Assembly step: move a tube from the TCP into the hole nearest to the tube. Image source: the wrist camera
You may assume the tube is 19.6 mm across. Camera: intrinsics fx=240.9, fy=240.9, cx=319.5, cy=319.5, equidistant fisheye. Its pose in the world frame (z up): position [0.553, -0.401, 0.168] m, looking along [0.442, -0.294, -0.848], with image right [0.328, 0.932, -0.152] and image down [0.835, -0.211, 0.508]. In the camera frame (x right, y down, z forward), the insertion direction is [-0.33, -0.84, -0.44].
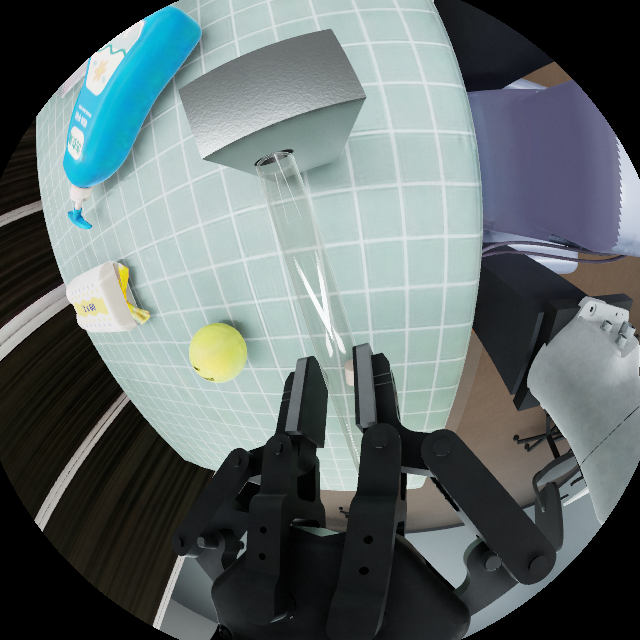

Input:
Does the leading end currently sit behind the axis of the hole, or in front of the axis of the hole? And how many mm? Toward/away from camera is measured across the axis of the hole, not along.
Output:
Unclear from this view: probably between 8 mm in front and 2 mm behind. A closer look or another angle would help.
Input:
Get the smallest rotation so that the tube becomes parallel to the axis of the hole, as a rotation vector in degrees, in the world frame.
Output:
[0, 19, -3]
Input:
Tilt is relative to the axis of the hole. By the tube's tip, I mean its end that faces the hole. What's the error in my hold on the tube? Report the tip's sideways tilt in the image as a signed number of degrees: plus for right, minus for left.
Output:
2°
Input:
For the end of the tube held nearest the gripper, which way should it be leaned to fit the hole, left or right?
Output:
right
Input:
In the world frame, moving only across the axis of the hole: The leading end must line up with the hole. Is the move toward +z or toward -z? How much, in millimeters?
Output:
2 mm -z
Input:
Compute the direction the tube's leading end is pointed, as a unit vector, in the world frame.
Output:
[-0.94, -0.05, -0.33]
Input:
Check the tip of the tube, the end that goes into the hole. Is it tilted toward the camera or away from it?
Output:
Away from it
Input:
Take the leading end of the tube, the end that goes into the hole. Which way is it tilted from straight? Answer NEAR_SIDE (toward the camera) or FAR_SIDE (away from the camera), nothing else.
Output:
FAR_SIDE
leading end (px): (275, 163)
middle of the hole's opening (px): (273, 157)
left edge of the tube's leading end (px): (256, 169)
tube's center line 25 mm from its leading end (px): (289, 205)
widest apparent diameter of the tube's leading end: 40 px
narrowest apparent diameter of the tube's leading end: 20 px
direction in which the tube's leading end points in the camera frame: [-0.31, -0.94, -0.12]
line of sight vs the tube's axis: 58°
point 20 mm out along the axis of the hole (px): (287, 192)
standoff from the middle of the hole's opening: 3 mm
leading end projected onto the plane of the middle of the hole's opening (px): (273, 157)
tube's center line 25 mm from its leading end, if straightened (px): (292, 207)
